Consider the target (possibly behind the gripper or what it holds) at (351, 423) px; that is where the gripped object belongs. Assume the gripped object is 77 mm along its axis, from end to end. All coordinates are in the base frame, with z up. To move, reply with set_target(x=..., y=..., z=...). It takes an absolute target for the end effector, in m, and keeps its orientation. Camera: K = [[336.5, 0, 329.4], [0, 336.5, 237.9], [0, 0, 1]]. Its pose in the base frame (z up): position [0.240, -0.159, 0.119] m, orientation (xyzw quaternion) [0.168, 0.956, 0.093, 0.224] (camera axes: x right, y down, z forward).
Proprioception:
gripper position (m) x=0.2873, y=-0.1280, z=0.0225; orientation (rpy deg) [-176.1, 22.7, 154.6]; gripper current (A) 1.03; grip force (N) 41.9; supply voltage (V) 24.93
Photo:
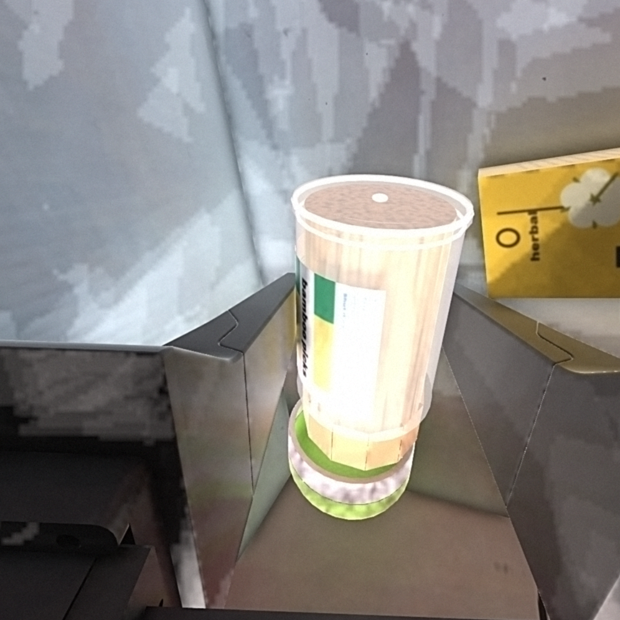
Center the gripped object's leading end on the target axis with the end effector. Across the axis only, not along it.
set_target(x=0.2903, y=-0.1295, z=0.0203)
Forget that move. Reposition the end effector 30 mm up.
set_target(x=0.2873, y=-0.1280, z=0.0525)
